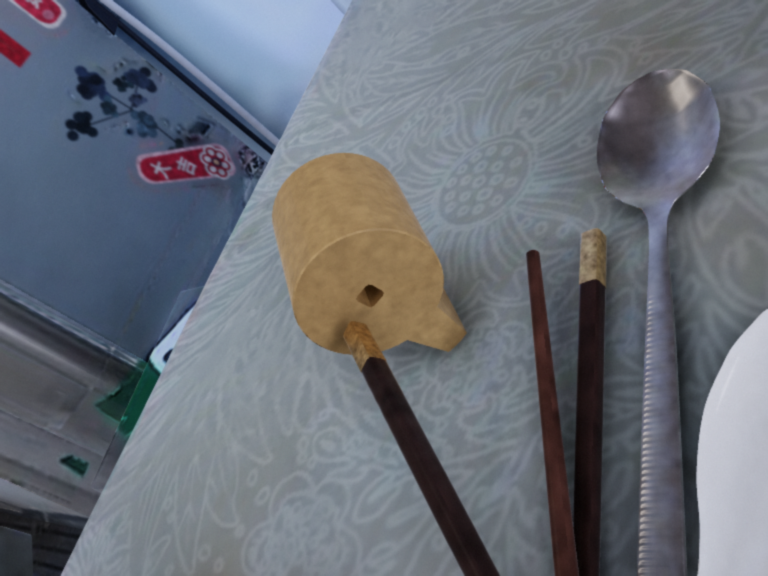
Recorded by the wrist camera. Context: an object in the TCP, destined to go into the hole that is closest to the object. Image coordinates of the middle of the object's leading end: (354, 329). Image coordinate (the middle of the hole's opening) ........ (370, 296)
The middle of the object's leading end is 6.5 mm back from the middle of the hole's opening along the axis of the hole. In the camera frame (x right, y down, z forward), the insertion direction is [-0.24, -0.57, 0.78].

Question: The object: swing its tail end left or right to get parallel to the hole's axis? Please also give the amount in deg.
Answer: Left, 5 degrees
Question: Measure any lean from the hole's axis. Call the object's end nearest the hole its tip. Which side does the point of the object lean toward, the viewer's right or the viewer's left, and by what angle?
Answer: The viewer's left, 5°
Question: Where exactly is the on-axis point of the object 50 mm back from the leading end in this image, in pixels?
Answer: (403, 423)
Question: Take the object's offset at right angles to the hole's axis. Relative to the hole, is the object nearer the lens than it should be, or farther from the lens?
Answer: Farther
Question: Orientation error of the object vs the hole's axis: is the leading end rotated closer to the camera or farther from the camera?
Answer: Farther
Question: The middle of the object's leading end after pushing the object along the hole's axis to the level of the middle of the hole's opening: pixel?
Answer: (350, 317)
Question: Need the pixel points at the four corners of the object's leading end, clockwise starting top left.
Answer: (349, 318), (367, 323), (359, 340), (340, 335)
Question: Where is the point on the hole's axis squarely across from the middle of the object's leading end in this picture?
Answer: (374, 307)
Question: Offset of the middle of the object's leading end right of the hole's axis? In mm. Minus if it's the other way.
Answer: -8.8
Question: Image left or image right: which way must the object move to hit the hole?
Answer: Image right
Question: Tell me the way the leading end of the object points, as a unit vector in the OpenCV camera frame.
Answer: [-0.31, -0.49, 0.82]
